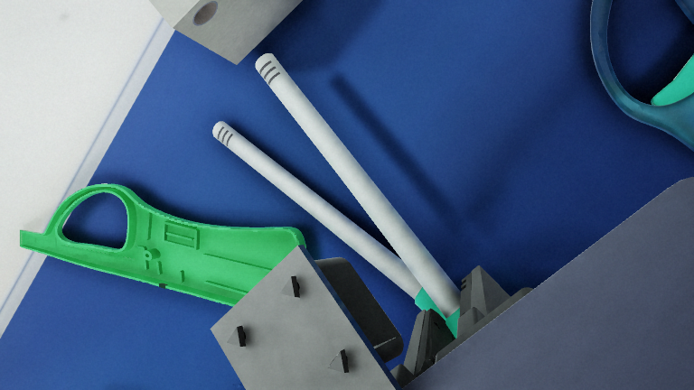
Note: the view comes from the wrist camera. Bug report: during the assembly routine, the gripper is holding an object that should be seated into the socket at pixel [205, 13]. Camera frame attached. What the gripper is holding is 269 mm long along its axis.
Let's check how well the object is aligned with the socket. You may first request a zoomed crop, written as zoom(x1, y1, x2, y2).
zoom(180, 0, 340, 160)
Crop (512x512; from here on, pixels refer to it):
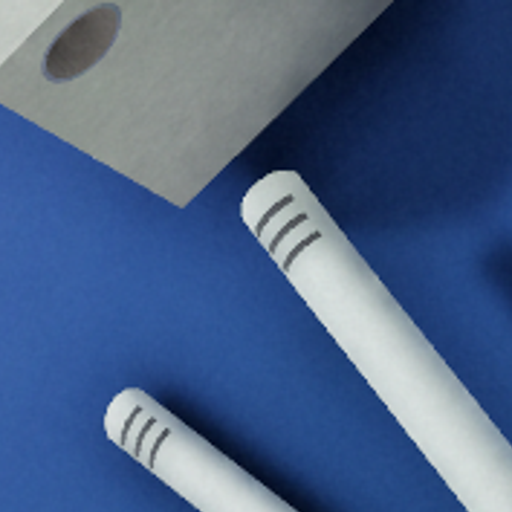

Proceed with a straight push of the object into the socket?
Not yet. Shift the object 5 mm to the left and 20 mm toward the viewer. Then slide it straight in.

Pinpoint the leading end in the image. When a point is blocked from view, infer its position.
(264,190)

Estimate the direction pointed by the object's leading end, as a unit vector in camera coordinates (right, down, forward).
[-0.62, -0.76, 0.21]

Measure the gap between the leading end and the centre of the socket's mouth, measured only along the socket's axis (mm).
15 mm

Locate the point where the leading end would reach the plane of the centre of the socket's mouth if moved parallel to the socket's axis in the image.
(181,92)
